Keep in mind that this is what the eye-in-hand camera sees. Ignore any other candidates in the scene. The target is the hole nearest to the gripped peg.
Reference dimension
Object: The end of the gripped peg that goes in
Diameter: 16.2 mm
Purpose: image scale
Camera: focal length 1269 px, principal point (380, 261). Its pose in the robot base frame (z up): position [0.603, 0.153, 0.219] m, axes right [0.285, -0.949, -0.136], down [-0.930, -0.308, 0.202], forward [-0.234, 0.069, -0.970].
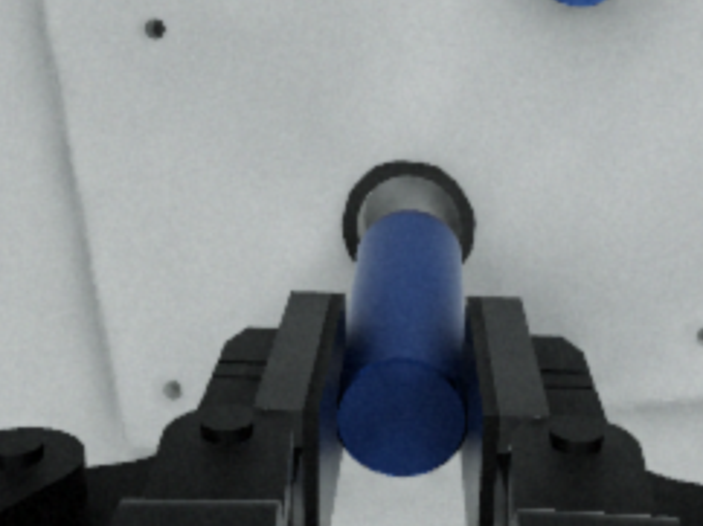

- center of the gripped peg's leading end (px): (409, 257)
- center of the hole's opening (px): (408, 227)
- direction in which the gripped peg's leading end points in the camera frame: [0.04, -0.38, 0.92]
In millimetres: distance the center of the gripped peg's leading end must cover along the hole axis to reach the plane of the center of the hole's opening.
Hard to tell when looking along the axis: probably 1 to 22 mm. A side view would settle it.
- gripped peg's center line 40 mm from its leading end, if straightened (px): (372, 322)
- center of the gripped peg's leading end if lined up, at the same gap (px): (399, 242)
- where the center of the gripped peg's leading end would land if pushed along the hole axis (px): (418, 242)
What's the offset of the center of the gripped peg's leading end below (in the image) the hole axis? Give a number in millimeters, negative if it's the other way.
2.4
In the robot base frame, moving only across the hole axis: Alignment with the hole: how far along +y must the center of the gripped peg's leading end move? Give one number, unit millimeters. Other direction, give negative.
2.2
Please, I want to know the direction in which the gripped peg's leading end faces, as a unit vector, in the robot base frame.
[0.15, 0.14, -0.98]
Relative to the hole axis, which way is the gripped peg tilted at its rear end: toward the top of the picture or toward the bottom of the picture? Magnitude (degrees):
down, 11 deg
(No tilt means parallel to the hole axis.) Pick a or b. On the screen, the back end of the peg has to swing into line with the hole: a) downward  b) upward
b
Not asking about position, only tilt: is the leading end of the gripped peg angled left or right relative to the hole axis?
left
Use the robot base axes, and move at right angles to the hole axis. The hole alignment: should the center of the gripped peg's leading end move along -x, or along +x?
+x
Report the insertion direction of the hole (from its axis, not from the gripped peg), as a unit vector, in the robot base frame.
[0.00, 0.00, -1.00]
